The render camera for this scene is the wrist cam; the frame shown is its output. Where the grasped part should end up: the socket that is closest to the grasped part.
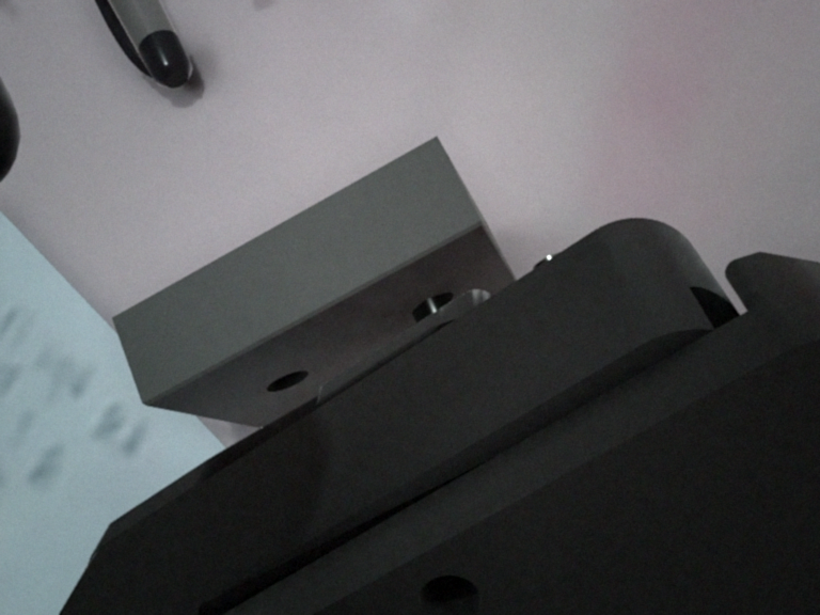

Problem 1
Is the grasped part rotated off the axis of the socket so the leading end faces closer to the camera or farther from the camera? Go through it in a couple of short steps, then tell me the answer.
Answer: If it were straight, the grasped part would be seen about 73° from end-on
It's seen about 66° from end-on
Its rear end leans 73 - 66 = 7° closer to the camera, so its leading end points farther from the camera
So: Farther
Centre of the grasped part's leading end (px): (431, 305)
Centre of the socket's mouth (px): (432, 304)
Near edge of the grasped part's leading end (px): (427, 297)
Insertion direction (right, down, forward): [-0.41, -0.86, 0.31]
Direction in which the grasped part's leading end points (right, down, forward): [-0.40, -0.82, 0.41]
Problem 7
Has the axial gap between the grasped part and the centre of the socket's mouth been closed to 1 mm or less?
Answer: Yes
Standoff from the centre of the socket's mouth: 0.5 mm
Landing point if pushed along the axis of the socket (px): (430, 302)
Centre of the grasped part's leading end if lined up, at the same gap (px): (433, 306)
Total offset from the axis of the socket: 1.6 mm
